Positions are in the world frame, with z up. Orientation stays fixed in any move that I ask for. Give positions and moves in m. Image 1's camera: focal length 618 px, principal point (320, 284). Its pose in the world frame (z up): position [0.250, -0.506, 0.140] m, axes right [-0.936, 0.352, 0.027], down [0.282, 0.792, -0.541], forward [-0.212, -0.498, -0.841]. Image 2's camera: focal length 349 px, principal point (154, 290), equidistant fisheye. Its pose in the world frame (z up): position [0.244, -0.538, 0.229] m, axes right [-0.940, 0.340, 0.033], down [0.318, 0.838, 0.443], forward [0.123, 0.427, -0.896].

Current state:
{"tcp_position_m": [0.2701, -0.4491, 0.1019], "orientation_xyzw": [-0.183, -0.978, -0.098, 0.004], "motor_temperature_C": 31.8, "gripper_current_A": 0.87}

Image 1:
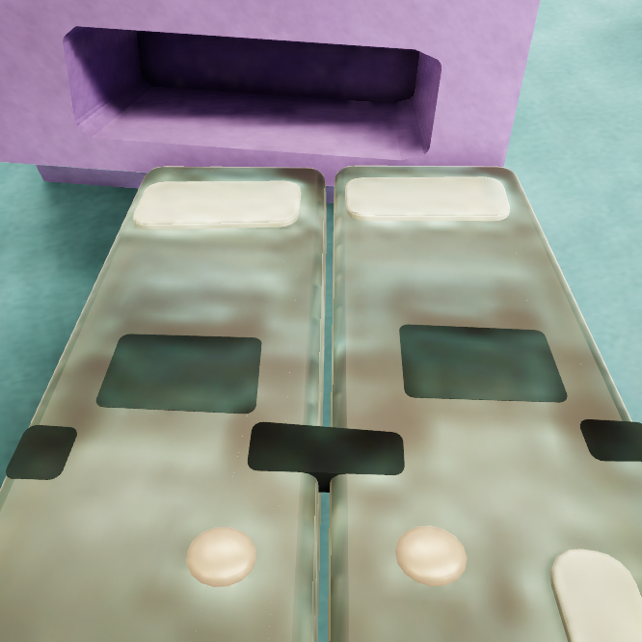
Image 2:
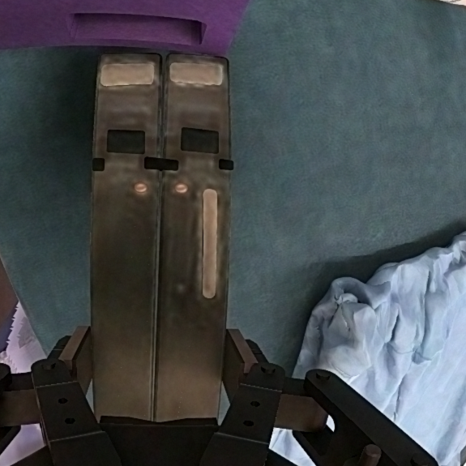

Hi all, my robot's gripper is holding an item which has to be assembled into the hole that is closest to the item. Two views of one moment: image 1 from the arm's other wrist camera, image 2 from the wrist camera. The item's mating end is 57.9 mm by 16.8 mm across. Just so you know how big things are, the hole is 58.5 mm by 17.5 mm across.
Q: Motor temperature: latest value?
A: 31.8 C

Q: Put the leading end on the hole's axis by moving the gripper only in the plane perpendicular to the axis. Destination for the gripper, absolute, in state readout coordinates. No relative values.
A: [0.2797, -0.4608, 0.1153]
